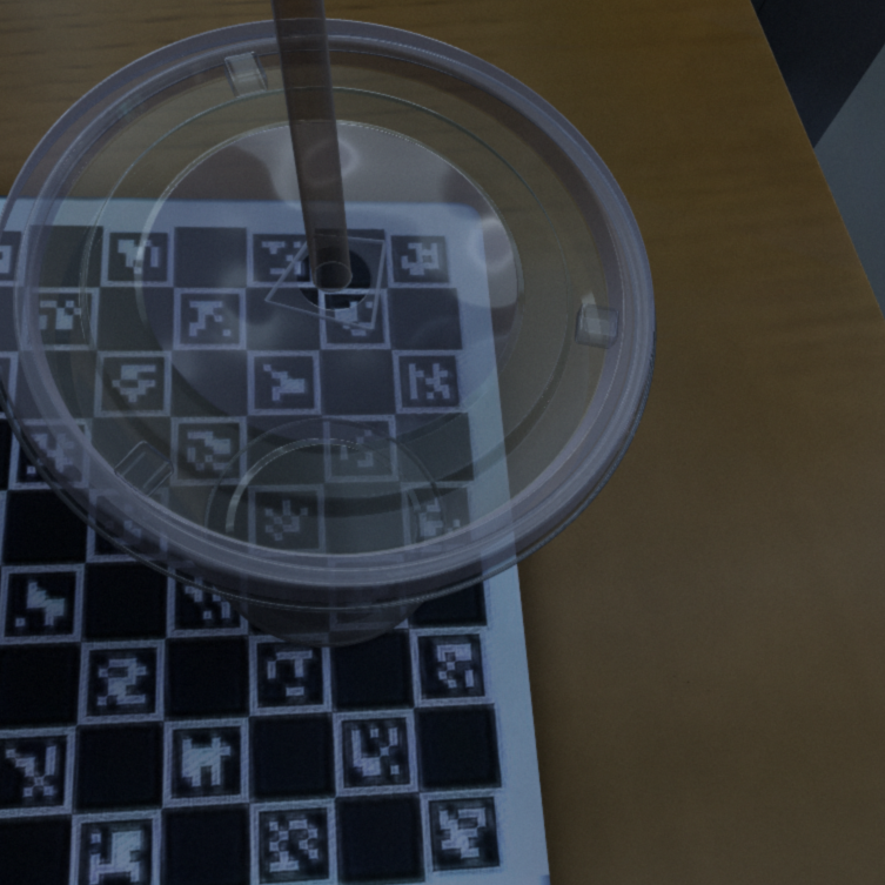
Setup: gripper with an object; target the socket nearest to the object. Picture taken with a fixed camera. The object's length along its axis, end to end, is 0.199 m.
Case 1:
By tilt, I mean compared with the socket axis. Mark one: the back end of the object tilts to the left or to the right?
left
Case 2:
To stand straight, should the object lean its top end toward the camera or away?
toward
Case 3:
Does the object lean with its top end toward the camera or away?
away
